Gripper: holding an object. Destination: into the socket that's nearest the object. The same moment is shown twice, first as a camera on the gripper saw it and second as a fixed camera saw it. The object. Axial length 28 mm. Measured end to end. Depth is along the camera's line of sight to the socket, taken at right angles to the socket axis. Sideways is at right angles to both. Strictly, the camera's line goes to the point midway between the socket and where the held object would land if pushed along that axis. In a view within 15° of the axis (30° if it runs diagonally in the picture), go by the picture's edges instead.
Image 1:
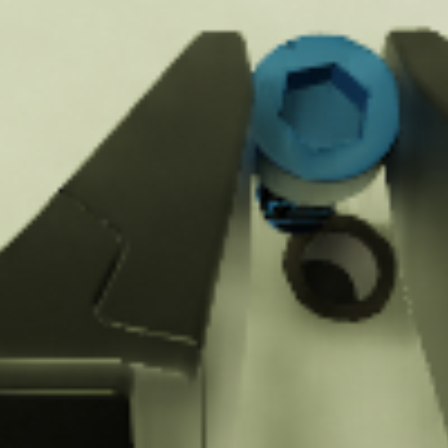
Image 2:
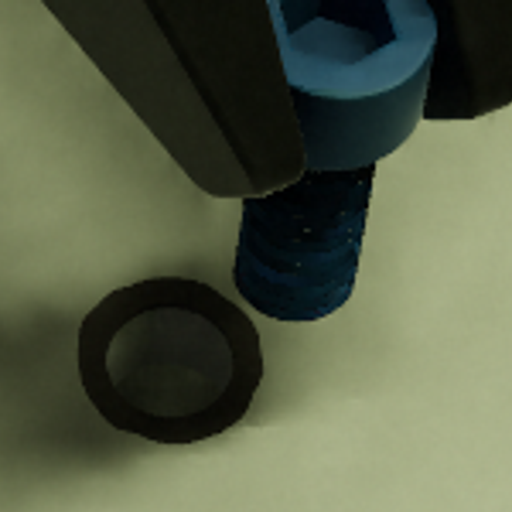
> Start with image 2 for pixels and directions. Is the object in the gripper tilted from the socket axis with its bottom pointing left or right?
left

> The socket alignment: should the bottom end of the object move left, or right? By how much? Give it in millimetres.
left, 8 mm

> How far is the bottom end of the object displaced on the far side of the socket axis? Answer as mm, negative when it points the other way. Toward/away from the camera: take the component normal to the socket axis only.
1

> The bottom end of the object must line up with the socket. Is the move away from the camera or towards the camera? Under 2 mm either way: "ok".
ok

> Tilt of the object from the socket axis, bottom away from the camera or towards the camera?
towards

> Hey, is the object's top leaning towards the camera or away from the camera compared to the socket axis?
away

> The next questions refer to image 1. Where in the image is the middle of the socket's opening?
(340, 266)

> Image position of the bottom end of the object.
(296, 195)

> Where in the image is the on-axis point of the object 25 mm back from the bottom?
(320, 117)

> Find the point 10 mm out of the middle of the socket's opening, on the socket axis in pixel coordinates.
(363, 234)

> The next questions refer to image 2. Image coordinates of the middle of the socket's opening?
(170, 359)

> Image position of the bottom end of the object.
(293, 277)

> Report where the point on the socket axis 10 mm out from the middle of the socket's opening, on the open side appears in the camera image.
(174, 295)

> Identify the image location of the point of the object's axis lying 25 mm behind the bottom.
(332, 49)

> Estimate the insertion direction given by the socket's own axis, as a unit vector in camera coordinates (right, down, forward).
[-0.04, 0.38, 0.93]

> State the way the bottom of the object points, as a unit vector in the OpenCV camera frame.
[-0.10, 0.53, 0.84]

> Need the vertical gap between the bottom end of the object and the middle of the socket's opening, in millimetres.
12 mm

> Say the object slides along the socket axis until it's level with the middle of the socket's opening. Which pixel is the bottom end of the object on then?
(286, 355)

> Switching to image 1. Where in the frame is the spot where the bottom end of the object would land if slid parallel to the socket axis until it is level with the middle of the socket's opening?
(272, 237)

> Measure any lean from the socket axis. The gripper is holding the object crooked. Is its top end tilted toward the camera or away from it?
toward
